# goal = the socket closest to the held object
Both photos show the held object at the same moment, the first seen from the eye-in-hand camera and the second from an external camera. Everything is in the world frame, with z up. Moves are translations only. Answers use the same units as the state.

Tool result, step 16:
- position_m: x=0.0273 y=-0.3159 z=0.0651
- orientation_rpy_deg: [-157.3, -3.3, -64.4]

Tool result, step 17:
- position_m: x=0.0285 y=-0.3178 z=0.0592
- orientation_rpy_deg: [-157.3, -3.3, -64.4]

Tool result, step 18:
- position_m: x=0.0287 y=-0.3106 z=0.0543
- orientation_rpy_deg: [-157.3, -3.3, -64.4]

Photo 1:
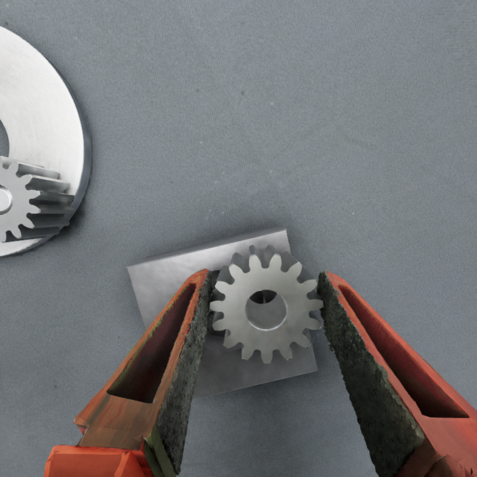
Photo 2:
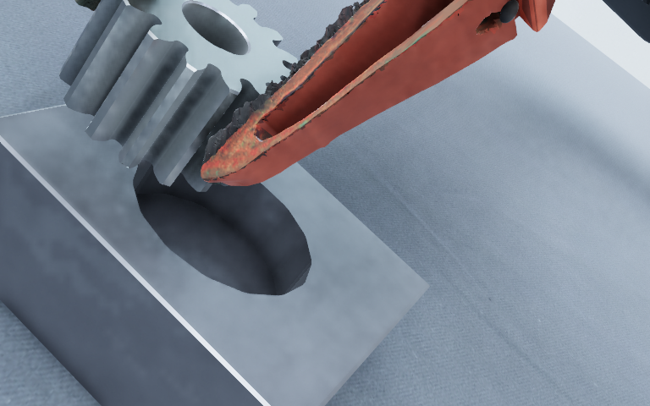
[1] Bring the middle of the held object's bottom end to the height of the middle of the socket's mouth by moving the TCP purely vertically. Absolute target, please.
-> x=0.0287 y=-0.3106 z=0.0407
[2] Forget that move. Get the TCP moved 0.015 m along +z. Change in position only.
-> x=0.0000 y=0.0000 z=0.0150
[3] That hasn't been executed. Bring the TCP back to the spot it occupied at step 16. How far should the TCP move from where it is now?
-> x=-0.0014 y=-0.0053 z=0.0108
